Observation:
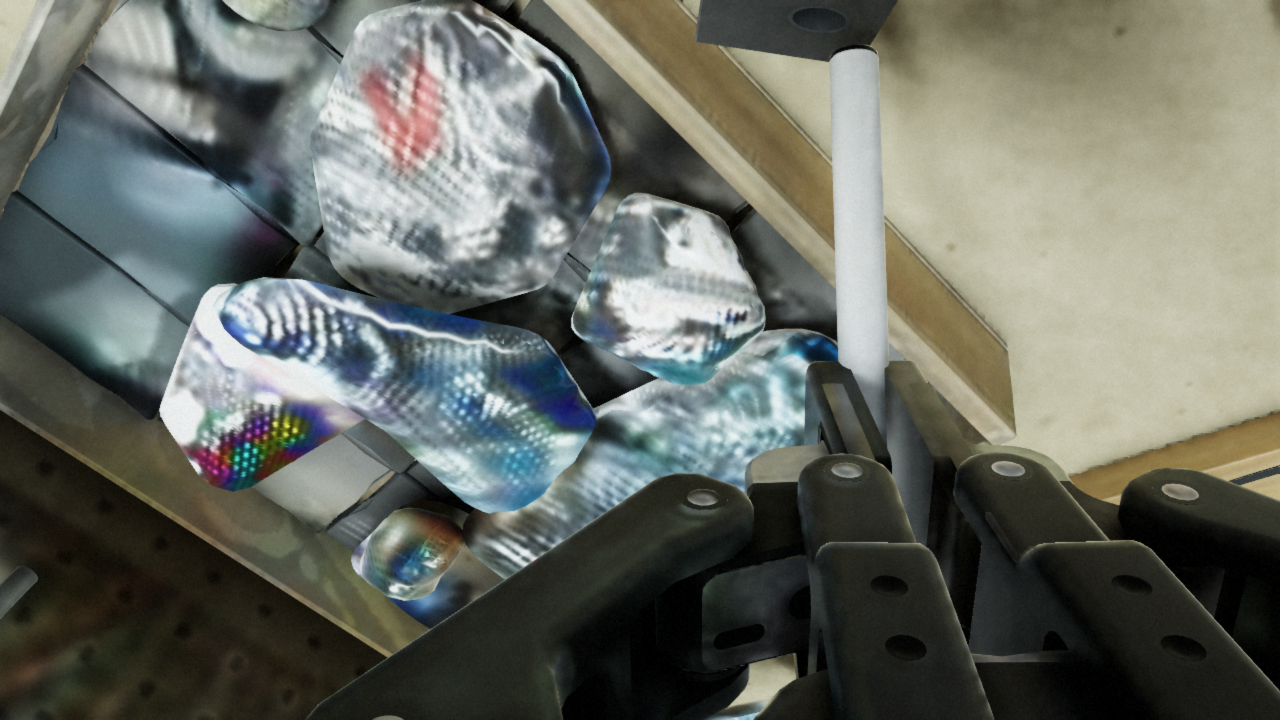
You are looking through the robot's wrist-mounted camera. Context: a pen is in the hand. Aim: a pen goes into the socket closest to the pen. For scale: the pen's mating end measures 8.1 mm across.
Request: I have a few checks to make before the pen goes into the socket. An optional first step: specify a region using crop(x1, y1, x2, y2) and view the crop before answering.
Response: crop(680, 0, 960, 280)
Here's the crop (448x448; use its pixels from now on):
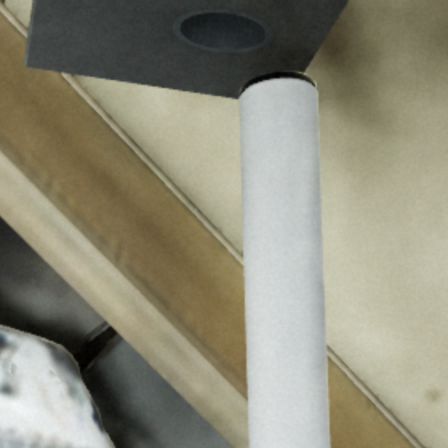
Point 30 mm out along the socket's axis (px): (183, 298)
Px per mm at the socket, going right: 9.2
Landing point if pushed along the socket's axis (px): (287, 16)
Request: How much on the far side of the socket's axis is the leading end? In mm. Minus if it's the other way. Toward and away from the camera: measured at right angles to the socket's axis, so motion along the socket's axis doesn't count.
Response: -5.3
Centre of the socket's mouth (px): (222, 31)
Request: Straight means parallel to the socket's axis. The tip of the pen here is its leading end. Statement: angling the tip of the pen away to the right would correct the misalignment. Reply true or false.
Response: true
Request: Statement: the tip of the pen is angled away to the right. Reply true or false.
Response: false
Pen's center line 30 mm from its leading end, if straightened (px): (237, 362)
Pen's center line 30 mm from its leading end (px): (286, 363)
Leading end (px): (277, 84)
